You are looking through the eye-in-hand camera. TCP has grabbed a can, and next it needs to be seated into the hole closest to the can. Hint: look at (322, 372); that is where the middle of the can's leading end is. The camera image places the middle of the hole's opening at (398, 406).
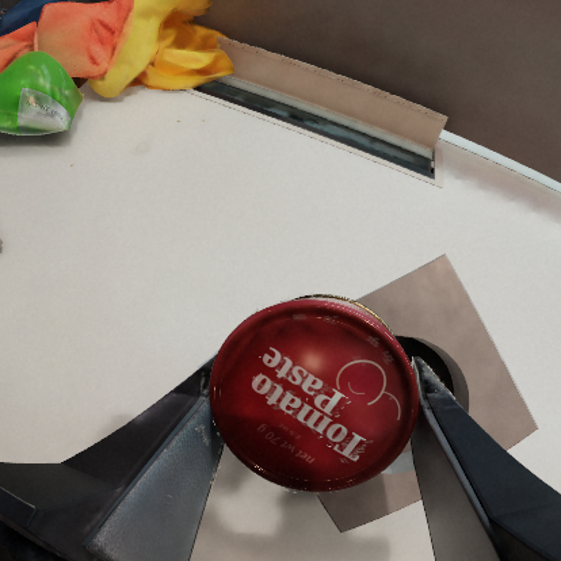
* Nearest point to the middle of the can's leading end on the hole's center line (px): (403, 415)
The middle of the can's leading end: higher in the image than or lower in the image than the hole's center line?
Higher
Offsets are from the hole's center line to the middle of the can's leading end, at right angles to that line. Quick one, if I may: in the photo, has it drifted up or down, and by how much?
Up, 15.7 mm
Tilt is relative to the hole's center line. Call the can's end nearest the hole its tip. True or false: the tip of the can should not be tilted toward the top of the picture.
True
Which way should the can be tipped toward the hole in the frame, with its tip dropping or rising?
dropping
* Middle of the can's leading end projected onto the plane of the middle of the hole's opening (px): (326, 368)
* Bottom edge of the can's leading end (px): (323, 443)
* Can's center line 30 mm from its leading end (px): (313, 395)
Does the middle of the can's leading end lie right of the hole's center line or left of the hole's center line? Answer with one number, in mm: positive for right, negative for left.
-27.2
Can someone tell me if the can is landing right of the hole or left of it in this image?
It's landing left of it.
